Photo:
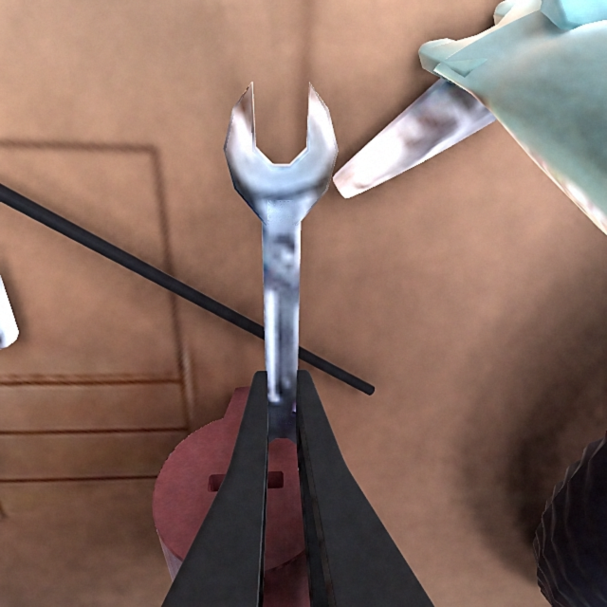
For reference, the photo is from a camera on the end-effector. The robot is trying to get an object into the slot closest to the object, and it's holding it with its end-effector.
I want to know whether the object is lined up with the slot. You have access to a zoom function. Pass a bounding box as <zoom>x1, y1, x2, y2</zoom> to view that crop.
<zoom>190, 270, 490, 570</zoom>
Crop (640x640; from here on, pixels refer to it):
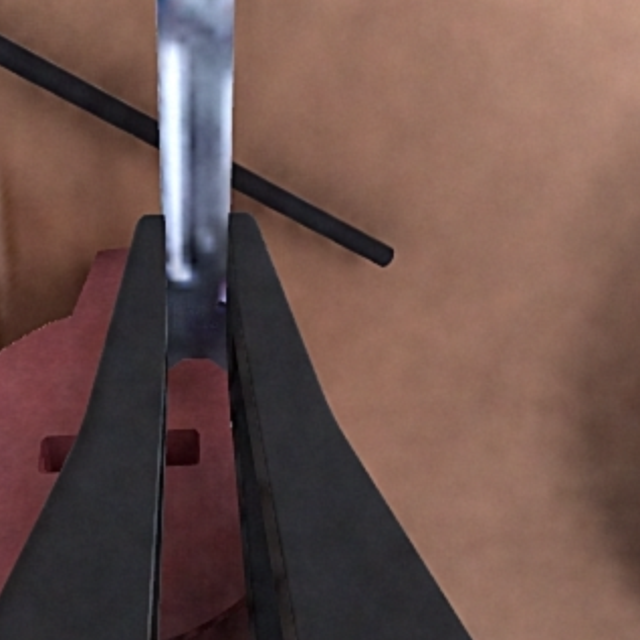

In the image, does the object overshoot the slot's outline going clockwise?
Yes.

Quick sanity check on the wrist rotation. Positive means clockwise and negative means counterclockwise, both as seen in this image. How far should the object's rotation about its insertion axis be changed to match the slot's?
-2°

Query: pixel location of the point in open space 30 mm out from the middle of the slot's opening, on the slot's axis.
[107, 314]

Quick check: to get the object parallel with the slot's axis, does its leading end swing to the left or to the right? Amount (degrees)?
right, 1 deg

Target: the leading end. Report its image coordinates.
[196, 419]

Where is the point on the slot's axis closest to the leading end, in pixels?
[118, 435]

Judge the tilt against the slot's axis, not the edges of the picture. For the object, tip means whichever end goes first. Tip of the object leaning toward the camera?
Yes

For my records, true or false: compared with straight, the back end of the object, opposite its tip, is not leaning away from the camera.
False

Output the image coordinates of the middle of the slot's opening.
[119, 450]

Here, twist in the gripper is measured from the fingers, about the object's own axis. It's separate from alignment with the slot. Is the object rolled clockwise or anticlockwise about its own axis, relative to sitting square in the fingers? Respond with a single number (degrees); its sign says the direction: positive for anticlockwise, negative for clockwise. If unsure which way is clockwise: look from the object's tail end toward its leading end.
-3

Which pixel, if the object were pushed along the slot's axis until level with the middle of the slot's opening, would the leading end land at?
[196, 433]

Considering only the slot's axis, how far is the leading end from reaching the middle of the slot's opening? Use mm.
3.7 mm

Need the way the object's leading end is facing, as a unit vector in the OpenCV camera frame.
[-0.02, 0.86, 0.52]

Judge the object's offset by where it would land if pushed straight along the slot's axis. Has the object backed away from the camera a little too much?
Yes

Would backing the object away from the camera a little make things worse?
Yes
